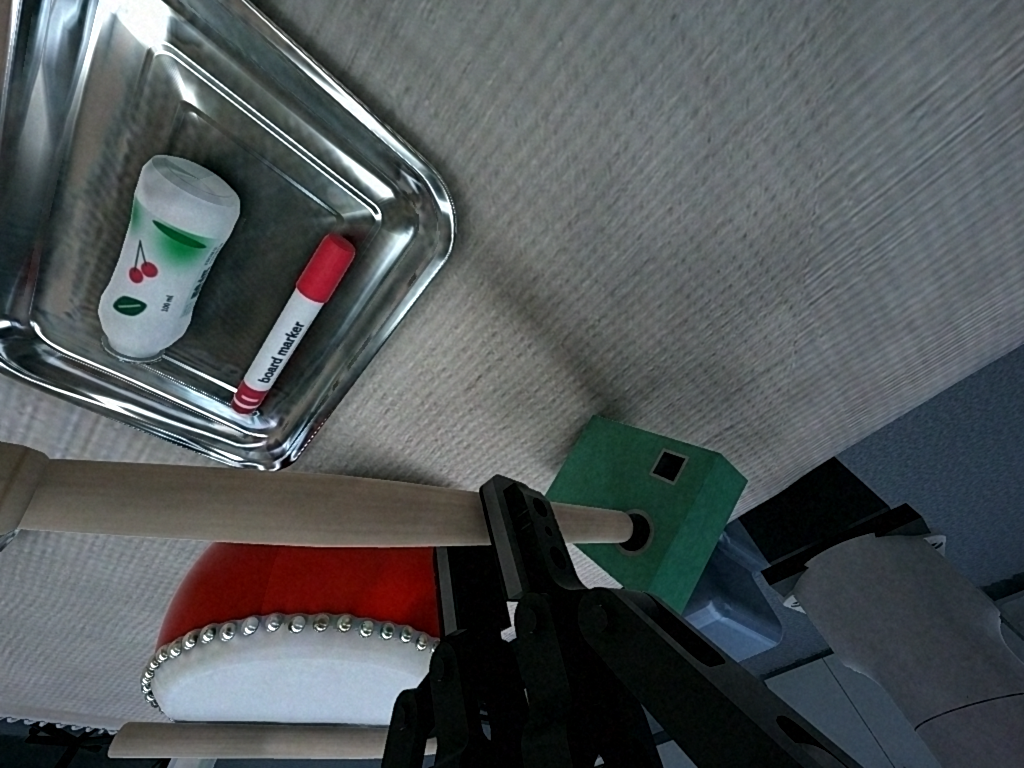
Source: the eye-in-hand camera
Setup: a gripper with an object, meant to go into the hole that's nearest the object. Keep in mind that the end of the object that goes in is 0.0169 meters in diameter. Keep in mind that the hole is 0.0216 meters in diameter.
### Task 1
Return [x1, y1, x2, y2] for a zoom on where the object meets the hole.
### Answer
[510, 410, 680, 580]
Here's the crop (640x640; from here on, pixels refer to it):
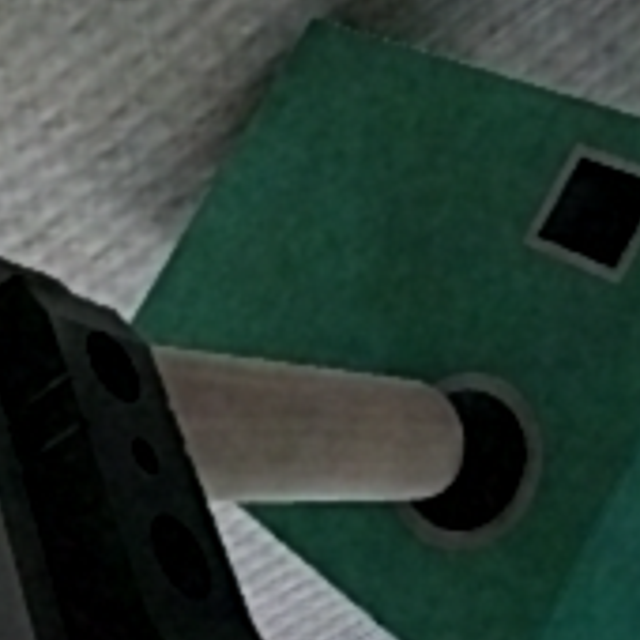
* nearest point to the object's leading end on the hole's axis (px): (434, 440)
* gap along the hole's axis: 0.73 cm
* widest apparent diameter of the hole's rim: 144 px
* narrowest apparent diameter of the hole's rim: 121 px
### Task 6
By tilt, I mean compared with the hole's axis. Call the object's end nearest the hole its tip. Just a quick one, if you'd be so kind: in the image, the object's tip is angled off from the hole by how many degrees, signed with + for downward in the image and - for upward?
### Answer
-11°
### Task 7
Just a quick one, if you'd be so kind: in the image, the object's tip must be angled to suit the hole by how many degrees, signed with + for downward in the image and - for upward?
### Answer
+11°
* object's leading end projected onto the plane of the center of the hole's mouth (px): (442, 456)
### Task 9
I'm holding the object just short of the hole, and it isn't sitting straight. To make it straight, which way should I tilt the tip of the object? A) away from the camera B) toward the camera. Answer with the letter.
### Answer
B
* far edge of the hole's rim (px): (412, 426)
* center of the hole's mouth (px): (461, 458)
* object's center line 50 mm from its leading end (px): (257, 430)
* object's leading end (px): (415, 438)
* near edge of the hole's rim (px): (516, 493)
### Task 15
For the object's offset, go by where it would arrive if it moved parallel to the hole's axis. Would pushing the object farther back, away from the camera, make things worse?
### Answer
Yes
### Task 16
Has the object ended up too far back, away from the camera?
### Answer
Yes
